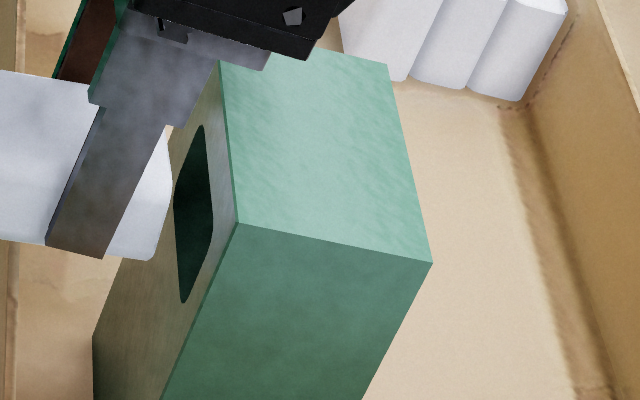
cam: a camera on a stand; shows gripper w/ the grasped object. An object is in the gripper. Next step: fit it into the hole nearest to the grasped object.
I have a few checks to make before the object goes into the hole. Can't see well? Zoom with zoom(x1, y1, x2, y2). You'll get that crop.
zoom(0, 30, 370, 400)
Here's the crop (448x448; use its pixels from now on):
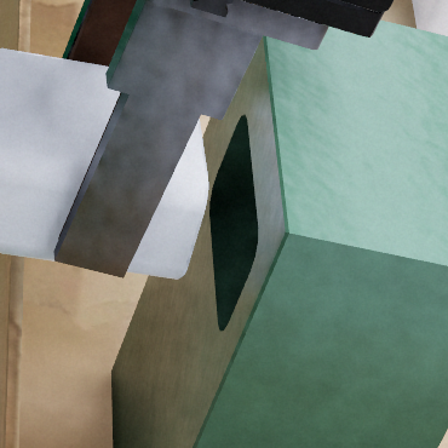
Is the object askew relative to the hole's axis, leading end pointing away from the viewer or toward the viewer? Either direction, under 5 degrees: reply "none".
none
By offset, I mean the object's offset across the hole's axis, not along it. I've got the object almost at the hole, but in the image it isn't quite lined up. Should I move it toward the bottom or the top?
bottom
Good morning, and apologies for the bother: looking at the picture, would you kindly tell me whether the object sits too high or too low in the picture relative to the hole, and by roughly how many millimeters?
Too high, by 7.4 mm
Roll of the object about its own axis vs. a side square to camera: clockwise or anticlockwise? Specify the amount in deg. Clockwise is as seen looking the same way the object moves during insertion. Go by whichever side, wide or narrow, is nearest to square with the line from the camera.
33 degrees clockwise
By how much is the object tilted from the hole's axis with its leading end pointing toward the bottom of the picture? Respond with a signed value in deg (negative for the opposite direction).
-3
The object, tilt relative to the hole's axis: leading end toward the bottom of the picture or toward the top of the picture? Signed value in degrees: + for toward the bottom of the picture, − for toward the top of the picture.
-3
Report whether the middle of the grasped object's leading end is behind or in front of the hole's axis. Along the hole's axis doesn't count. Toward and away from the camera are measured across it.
behind
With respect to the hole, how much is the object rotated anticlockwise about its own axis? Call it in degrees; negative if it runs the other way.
5
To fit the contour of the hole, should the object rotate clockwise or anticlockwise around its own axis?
clockwise
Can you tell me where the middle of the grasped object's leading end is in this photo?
(188, 178)
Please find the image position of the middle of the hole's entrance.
(232, 220)
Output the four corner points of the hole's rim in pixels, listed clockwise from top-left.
(245, 102), (260, 248), (219, 344), (208, 196)
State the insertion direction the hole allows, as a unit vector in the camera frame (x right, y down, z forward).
[0.93, 0.20, 0.30]
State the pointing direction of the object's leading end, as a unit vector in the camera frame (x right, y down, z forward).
[0.95, 0.15, 0.28]
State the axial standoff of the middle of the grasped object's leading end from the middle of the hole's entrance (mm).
8.8
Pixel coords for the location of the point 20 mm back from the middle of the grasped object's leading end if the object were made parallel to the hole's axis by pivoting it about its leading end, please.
(105, 161)
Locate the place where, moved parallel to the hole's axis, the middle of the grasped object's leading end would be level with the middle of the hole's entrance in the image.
(223, 186)
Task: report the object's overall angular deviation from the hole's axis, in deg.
3
